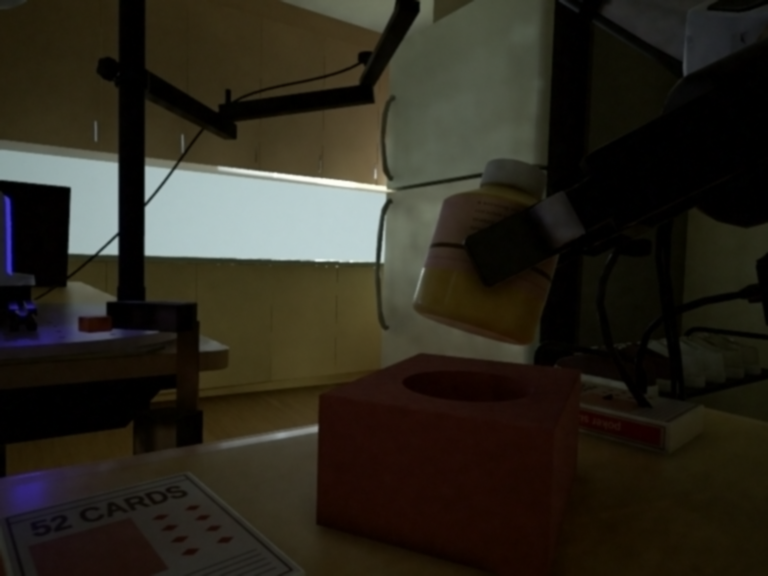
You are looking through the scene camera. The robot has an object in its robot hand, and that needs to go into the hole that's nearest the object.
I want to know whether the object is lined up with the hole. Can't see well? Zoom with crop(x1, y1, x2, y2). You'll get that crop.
crop(280, 80, 640, 440)
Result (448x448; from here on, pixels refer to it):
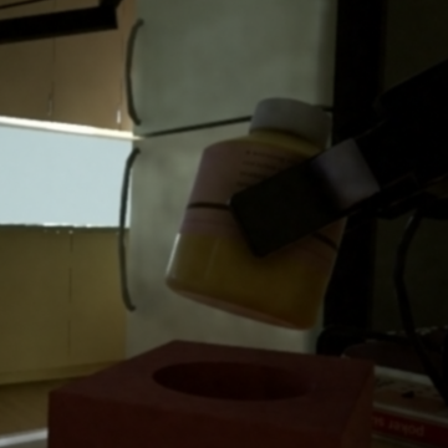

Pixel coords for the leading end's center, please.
(235, 310)

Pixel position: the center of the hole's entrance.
(232, 378)

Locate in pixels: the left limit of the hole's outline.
(151, 373)

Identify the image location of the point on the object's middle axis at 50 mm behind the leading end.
(275, 177)

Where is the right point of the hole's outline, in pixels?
(316, 384)

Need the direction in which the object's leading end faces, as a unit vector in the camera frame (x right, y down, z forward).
[-0.30, 0.95, -0.10]

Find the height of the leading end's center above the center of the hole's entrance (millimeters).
25 mm

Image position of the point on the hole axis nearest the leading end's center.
(234, 309)

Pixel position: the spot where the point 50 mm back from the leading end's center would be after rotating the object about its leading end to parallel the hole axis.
(241, 167)

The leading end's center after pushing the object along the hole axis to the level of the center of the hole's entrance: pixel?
(233, 381)

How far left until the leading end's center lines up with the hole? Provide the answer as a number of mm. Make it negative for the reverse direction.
0

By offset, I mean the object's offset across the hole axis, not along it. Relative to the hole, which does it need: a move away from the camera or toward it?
away

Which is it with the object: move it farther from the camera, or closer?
Move it farther from the camera, 4 mm.

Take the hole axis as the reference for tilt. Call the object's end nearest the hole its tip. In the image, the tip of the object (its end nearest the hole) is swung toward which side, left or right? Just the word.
left

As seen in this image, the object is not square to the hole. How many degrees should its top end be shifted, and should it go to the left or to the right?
14 degrees, to the left

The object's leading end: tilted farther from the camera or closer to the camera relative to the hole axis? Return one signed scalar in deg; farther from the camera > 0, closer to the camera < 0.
-11

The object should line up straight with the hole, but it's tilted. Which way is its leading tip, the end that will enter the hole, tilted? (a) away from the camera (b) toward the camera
b
